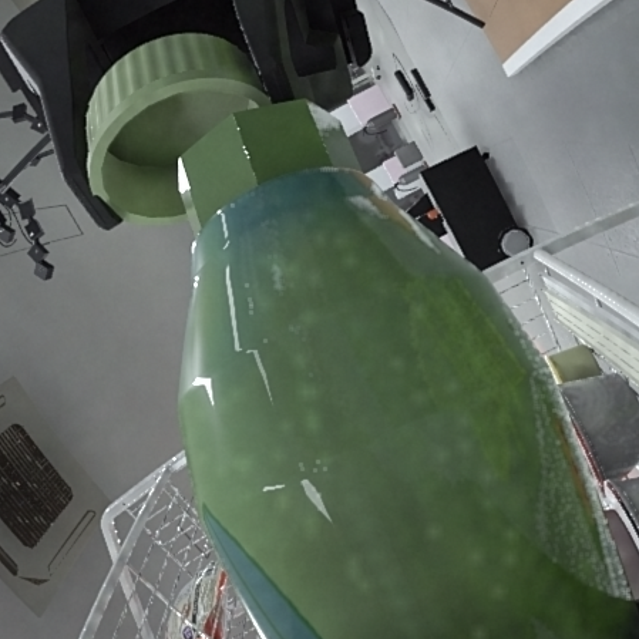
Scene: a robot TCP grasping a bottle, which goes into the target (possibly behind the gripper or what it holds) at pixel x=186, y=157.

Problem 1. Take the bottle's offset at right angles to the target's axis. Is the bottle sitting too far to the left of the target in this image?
No
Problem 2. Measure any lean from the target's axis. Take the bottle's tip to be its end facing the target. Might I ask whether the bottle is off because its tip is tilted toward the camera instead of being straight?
Yes
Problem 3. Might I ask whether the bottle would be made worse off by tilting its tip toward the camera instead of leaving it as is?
Yes
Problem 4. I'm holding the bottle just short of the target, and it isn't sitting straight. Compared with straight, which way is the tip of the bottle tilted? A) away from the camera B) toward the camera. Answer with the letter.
B
